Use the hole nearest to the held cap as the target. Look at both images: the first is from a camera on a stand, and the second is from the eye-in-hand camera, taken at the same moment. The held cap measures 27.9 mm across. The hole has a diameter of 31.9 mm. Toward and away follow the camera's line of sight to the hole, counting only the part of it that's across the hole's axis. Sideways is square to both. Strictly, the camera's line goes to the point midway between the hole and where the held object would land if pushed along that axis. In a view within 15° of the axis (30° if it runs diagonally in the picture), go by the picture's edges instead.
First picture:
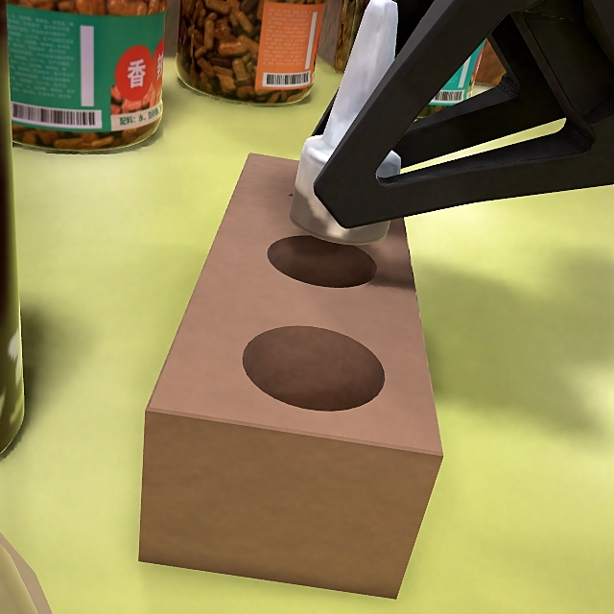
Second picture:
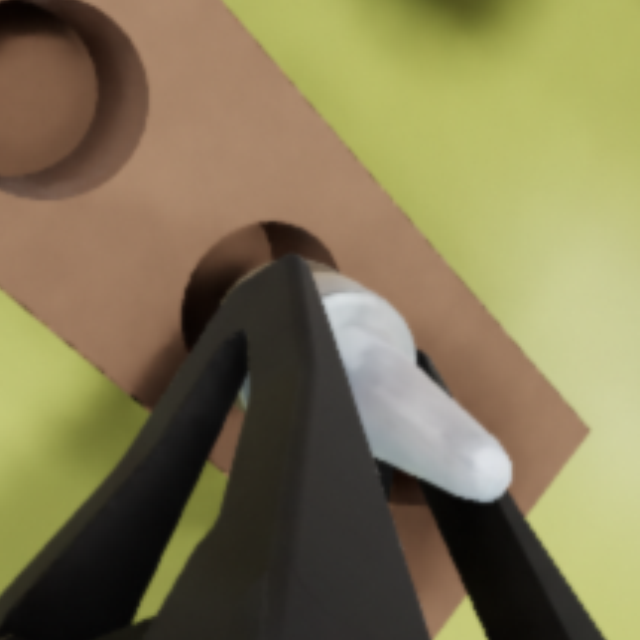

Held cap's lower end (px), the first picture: (338,223)

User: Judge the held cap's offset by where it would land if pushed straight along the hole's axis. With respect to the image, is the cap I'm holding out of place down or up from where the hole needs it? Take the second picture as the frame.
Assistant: down
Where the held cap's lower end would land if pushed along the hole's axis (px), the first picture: (331,260)
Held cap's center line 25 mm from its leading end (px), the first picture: (356,136)
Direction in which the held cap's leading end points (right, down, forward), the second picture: [-0.47, -0.20, 0.86]
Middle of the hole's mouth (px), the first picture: (322,259)
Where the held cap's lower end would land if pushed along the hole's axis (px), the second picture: (257,320)
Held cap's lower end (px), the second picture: (285,337)
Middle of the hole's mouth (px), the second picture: (265,309)
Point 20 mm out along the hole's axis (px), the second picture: (315,338)
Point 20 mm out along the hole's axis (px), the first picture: (334,194)
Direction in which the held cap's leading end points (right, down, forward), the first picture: [-0.17, 0.86, 0.49]

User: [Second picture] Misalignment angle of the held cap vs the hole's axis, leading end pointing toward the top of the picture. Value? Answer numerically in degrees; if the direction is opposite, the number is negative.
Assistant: 1.4

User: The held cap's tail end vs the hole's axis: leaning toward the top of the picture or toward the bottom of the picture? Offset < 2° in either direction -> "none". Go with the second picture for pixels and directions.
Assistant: none
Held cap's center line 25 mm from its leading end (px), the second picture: (356,386)
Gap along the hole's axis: 12 mm
